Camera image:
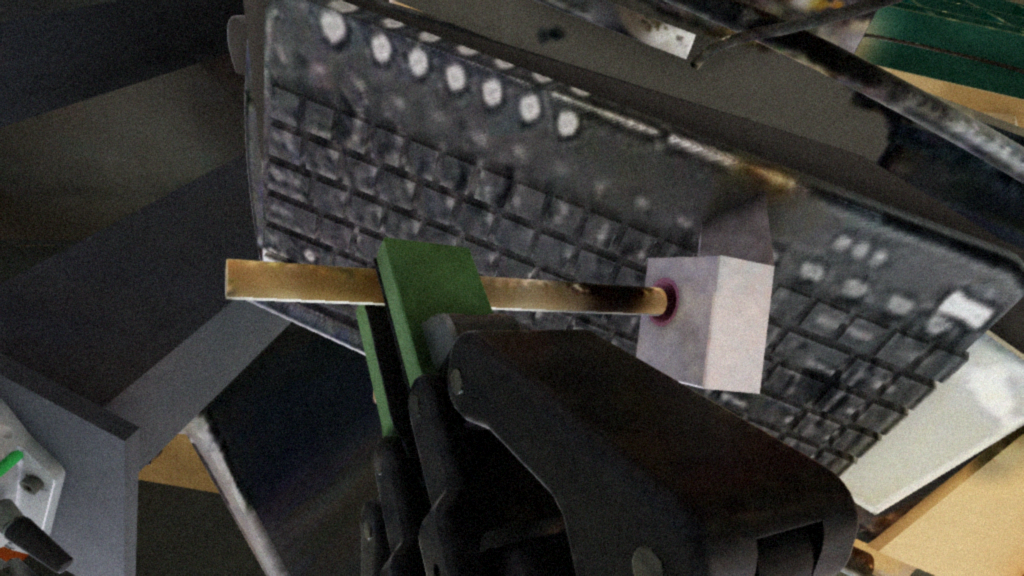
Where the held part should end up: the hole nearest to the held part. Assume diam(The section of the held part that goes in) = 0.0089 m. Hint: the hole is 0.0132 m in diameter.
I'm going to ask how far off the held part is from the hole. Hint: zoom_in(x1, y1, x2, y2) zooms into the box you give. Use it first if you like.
zoom_in(560, 230, 710, 380)
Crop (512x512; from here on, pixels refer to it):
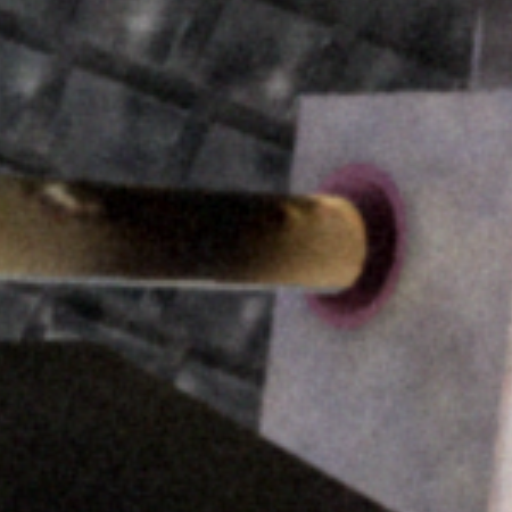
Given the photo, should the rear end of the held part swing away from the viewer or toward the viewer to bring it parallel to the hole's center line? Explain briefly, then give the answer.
If it were straight, the held part would be seen about 52° from end-on
It's seen about 48° from end-on
Its rear end leans 52 - 48 = 4° toward the viewer, so its leading end points away from the viewer
So: Away
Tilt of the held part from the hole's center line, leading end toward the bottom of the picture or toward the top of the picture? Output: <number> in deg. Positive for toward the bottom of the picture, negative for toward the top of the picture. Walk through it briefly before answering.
Leading end at (334, 244)
30 mm back along its center line: (67, 231)
If it were straight, that would be at (56, 201)
The difference has a component of 28.1 px toward the bottom of the picture
At about 11.61 px/mm, that's 28.1 / 11.61 = 2.4 mm
Its rear end leans asin(2.4 / 30) = 5° that way, so its leading end points toward the top of the picture
So: -5
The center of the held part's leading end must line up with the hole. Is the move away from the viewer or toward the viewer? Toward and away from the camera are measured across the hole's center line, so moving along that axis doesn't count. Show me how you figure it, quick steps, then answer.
Leading end at (334, 244), hole at (350, 245)
Gap along the axis ≈ 4.1 mm
Pushed straight in, it lands at (369, 250)
Its miss has a component of 19.7 px toward the viewer
Scale that way ≈ 6.83 px/mm
Offset = 19.7 / 6.83 = 2.9 mm
So: Away
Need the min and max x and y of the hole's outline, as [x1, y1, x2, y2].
[305, 176, 397, 314]
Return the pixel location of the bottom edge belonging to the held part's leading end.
(329, 293)
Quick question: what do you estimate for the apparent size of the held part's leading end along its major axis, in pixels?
96
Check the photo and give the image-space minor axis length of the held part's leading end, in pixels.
66
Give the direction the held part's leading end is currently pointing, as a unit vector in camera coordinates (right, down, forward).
[0.87, 0.05, 0.48]
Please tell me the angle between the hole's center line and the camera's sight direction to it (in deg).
52
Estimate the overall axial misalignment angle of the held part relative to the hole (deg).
6
